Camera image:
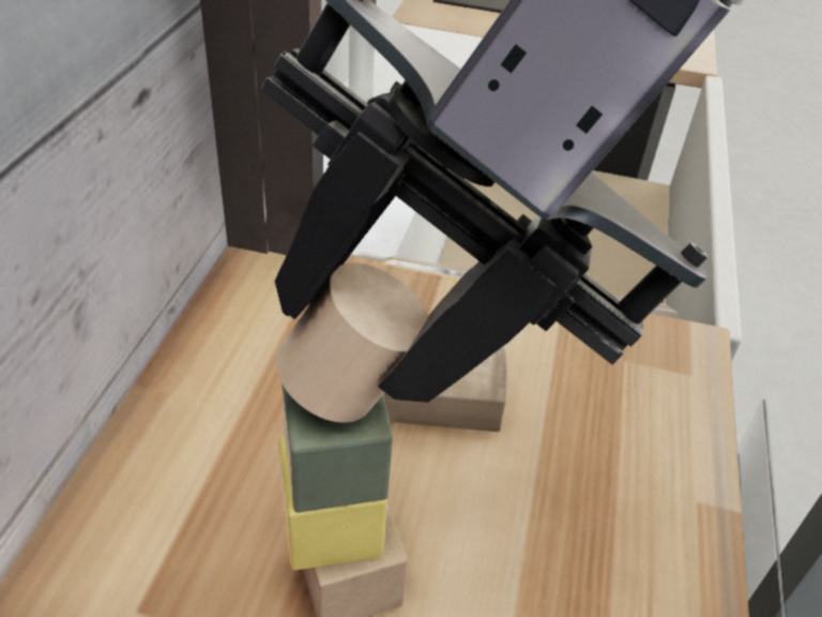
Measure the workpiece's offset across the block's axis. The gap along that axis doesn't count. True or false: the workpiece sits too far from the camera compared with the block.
True
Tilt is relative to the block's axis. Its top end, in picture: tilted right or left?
right
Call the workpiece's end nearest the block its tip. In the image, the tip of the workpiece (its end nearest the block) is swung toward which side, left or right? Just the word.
left
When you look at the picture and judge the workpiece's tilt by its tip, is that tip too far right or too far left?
The tip is too far left.
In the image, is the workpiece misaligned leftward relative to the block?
Yes
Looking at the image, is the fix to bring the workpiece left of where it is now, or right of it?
The fix is to bring it right.
